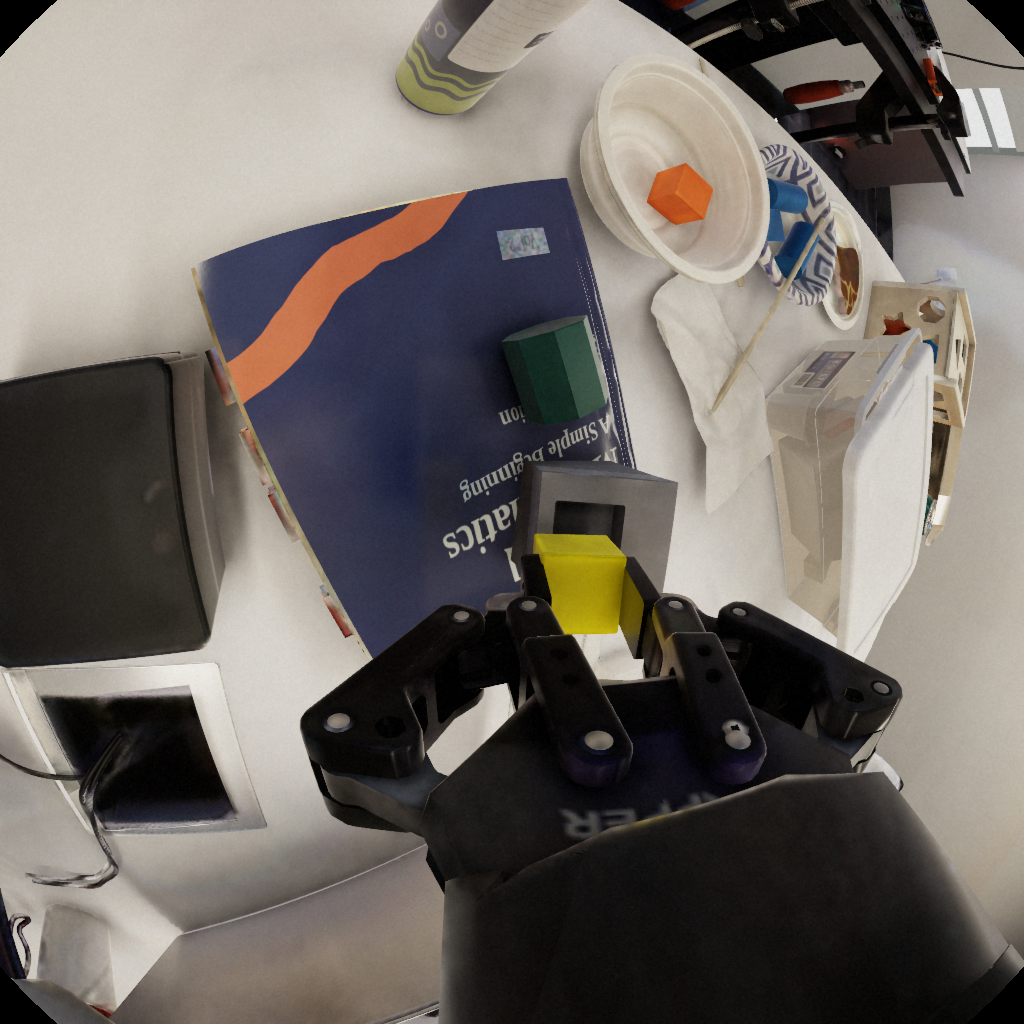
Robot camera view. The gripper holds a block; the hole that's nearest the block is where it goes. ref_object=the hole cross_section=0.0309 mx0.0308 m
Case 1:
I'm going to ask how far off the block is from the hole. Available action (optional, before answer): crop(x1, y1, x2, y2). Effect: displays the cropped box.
crop(460, 440, 680, 660)
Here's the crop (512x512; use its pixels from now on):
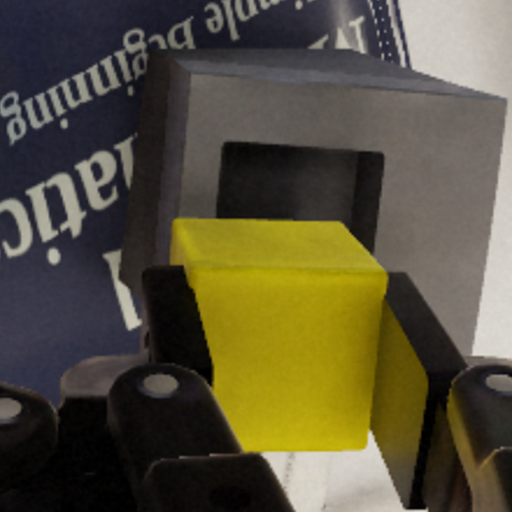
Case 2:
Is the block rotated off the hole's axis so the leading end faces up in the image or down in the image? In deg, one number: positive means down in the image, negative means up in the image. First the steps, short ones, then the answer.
Leading end at (252, 301)
20 mm back along its center line: (272, 342)
If it were straight, that would be at (273, 337)
The difference has a component of 5.2 px down in the image
At about 6.02 px/mm, that's 5.2 / 6.02 = 0.9 mm
Its back end leans asin(0.9 / 20) = 3° that way, so its leading end points up in the image
=> -3
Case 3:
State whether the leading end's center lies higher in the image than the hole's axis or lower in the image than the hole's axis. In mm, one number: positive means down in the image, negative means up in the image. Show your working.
Leading end at (252, 301), hole at (296, 228)
Gap along the axis ≈ 12.7 mm
Pushed straight in, it lands at (240, 281)
Its miss has a component of 51.7 px down in the image
Scale that way ≈ 5.24 px/mm
Offset = 51.7 / 5.24 = 9.9 mm
=> 9.9
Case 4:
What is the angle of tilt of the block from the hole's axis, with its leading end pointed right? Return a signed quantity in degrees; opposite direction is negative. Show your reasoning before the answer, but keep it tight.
Leading end at (252, 301)
20 mm back along its center line: (272, 342)
If it were straight, that would be at (273, 337)
The difference has a component of 0.7 px left
At about 6.24 px/mm, that's 0.7 / 6.24 = 0.1 mm
Its back end leans asin(0.1 / 20) = 0° that way
=> 0
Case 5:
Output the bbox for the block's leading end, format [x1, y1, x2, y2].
[162, 216, 342, 379]
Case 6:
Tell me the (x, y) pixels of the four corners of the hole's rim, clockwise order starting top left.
(222, 140), (385, 152), (365, 312), (206, 304)
